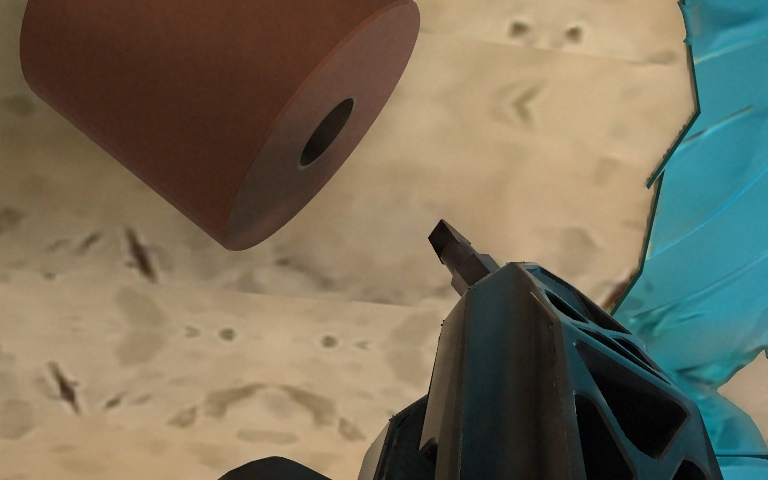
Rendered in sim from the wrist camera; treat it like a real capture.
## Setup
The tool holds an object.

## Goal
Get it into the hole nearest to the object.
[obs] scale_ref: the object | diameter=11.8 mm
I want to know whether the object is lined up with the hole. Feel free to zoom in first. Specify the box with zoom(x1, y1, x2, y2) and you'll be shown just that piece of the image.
zoom(270, 60, 560, 350)
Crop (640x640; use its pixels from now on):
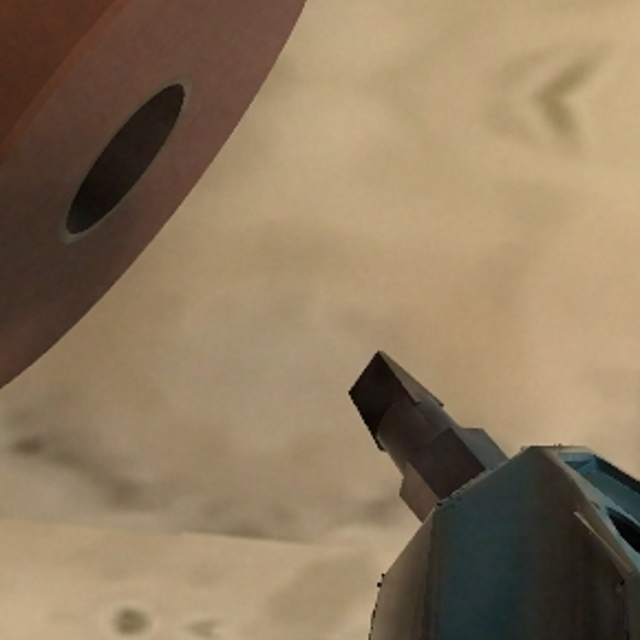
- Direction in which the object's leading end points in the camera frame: [-0.52, -0.66, 0.54]
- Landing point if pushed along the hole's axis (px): (111,174)
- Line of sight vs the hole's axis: 76°
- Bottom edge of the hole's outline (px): (69,233)
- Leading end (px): (365,371)
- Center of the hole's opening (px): (126,159)
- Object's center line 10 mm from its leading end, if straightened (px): (476,458)
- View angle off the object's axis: 59°
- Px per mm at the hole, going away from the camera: 3.4
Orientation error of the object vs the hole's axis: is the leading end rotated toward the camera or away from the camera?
Away
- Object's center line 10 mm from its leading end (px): (445,466)
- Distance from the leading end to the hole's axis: 1.7 mm
